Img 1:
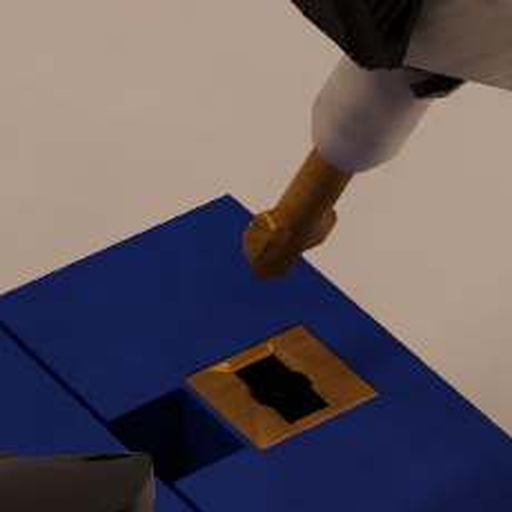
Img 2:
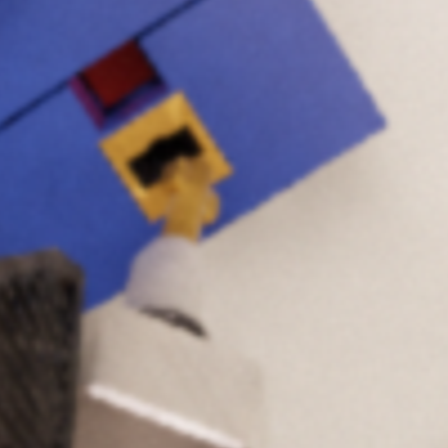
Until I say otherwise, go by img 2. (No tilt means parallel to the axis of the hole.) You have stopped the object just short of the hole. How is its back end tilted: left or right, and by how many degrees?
Left, 10°
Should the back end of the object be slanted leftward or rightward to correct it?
It should be slanted rightward.
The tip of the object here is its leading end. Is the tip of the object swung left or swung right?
It's swung right.
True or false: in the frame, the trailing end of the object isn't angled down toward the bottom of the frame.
False
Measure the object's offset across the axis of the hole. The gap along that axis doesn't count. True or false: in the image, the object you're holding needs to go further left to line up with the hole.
True
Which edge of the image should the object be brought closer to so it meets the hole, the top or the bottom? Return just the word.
bottom
